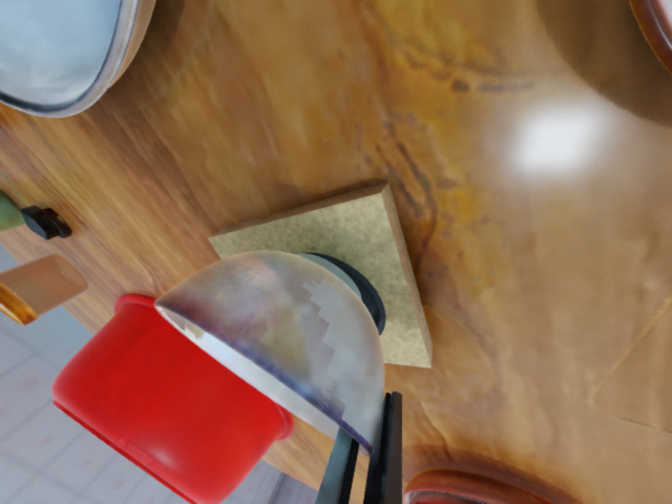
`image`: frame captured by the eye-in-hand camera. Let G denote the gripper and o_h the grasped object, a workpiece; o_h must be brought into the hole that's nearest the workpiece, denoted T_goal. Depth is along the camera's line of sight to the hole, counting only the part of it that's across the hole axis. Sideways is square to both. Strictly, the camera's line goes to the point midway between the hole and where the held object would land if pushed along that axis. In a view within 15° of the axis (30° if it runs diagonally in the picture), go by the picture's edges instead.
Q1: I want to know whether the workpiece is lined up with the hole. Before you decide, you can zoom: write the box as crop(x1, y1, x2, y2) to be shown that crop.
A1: crop(150, 0, 550, 400)
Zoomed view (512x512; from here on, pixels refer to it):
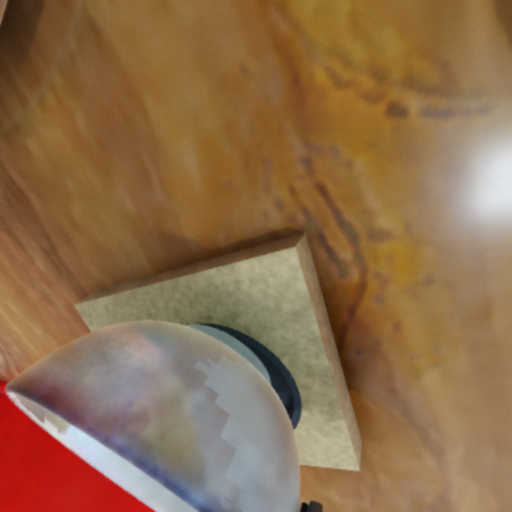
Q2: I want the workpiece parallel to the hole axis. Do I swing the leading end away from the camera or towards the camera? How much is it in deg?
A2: away, 14°
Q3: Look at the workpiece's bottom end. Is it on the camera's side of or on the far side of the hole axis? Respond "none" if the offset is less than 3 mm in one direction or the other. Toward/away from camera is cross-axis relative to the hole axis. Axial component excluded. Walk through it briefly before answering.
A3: Leading end at x=221, y=365, hole at x=224, y=390
Gap along the axis ≈ 8.9 mm
Pushed straight in, it lands at x=228, y=354
Its miss has a component of 32.5 px towards the camera
Scale that way ≈ 1.22 px/mm
Offset = 32.5 / 1.22 = 26.6 mm
Answer: camera's side
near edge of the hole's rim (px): x=253, y=345
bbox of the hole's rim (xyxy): [163, 330, 293, 440]
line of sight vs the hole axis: 51°
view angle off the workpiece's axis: 62°
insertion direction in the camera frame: [0.37, -0.51, 0.78]
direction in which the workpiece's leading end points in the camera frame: [0.47, -0.65, 0.60]
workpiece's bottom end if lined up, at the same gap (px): x=217, y=401
